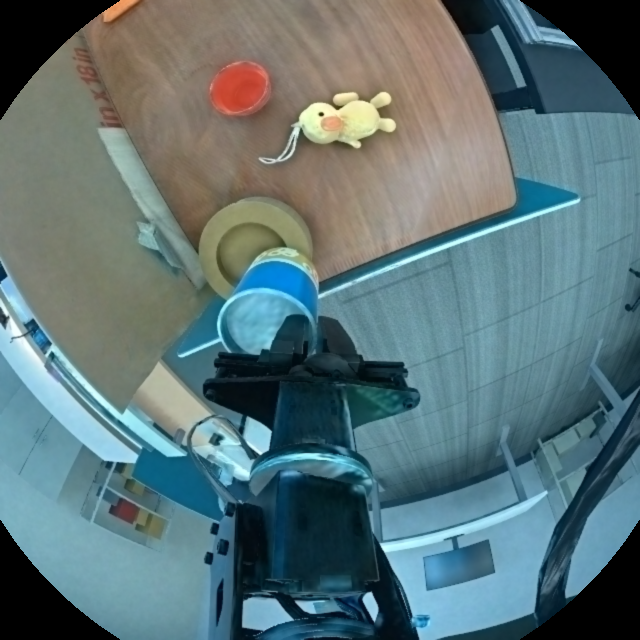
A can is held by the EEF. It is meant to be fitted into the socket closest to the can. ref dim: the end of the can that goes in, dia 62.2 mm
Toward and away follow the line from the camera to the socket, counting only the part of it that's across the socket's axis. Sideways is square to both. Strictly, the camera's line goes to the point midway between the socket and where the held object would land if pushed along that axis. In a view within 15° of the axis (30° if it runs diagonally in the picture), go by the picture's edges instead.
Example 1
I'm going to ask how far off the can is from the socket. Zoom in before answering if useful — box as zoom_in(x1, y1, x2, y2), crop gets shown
zoom_in(200, 130, 430, 360)
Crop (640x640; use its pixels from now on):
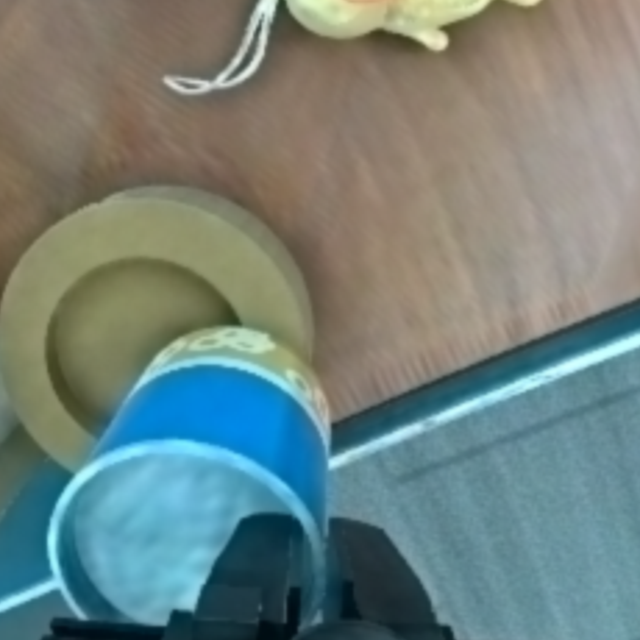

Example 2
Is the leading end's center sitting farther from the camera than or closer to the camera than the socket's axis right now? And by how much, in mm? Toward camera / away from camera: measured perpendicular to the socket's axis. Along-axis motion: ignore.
3.2 mm farther

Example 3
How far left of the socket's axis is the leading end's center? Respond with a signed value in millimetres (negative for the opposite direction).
-33.1

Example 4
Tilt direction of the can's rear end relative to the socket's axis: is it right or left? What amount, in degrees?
0°

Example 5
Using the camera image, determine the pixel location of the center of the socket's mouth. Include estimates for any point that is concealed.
x=144, y=361

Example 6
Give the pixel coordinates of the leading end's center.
x=231, y=420

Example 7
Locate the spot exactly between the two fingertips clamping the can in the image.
x=313, y=561

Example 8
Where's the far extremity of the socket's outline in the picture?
x=106, y=444

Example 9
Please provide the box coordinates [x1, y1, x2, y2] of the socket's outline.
[45, 257, 250, 455]

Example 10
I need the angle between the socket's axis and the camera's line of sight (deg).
26

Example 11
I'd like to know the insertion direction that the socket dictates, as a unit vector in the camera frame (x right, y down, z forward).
[0.03, -0.56, 0.83]

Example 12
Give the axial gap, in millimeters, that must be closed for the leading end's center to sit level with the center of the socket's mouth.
2.7 mm

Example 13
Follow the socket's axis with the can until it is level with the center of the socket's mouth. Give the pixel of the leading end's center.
x=232, y=416

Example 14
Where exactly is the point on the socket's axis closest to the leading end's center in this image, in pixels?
x=141, y=364

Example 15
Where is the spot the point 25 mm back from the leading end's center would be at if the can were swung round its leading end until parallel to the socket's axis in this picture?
x=218, y=458
